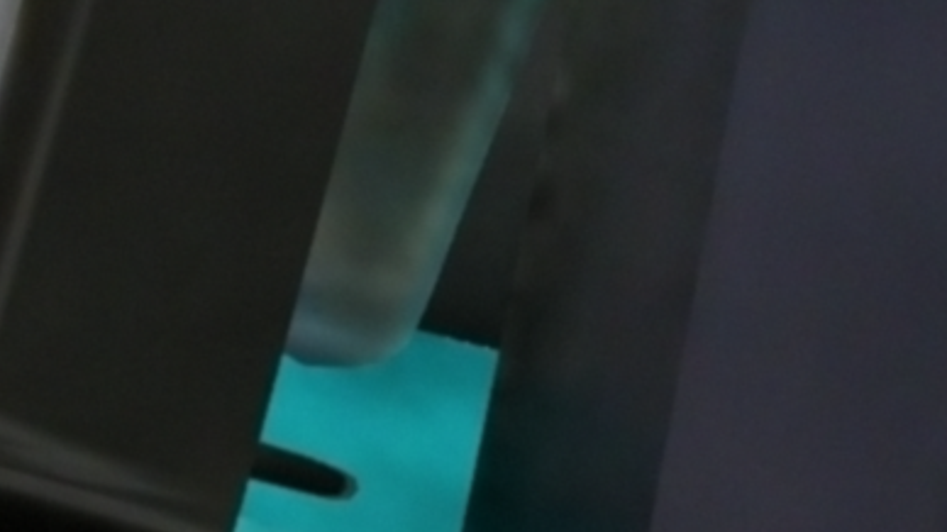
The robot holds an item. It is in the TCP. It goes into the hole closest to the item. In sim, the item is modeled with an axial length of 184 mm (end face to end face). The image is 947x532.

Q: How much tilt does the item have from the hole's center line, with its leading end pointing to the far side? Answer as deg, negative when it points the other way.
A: 5

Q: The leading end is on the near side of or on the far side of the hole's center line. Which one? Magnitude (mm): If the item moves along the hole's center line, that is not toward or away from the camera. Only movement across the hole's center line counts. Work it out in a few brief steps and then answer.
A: Leading end at (284, 349), hole at (247, 458)
Gap along the axis ≈ 18.3 mm
Pushed straight in, it lands at (263, 434)
Its miss has a component of 26.7 px to the far side
Scale that way ≈ 12.14 px/mm
Offset = 26.7 / 12.14 = 2.2 mm
Answer: 2.2 mm to the far side

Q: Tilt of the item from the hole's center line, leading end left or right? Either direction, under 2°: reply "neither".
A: neither

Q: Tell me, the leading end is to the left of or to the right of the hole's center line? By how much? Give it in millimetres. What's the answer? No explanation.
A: 0.8 mm right

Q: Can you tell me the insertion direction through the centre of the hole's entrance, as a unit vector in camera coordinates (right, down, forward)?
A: [-0.12, 0.45, 0.88]

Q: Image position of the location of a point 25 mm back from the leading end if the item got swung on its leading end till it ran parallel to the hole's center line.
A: (323, 194)

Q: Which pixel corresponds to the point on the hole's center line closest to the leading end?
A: (266, 374)
